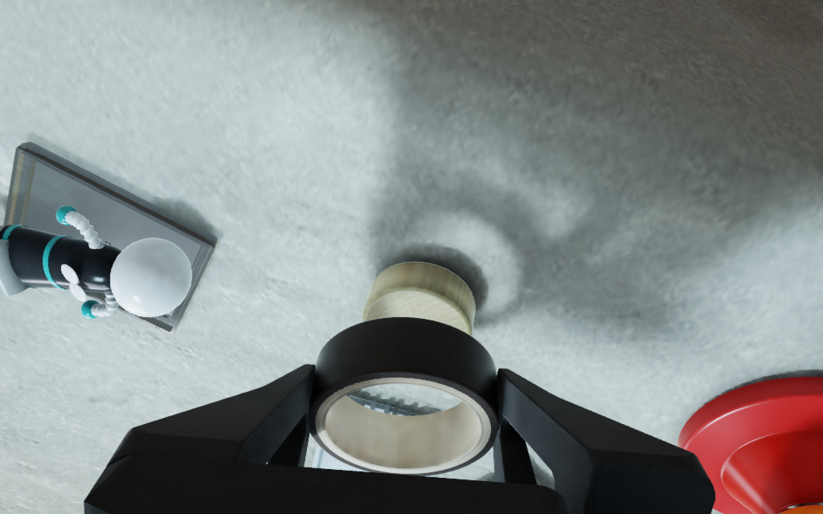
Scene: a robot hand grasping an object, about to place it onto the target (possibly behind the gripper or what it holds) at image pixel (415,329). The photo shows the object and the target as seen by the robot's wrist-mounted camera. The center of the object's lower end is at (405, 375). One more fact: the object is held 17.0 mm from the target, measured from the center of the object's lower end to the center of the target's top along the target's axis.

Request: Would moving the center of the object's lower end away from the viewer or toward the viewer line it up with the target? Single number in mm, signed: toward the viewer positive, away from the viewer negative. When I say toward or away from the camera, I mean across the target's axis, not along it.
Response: +0.2
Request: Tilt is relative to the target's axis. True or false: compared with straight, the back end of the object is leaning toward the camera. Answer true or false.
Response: false
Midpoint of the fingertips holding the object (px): (404, 387)
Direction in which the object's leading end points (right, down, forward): [0.04, -0.70, 0.72]
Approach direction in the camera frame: [0.18, -0.64, 0.75]
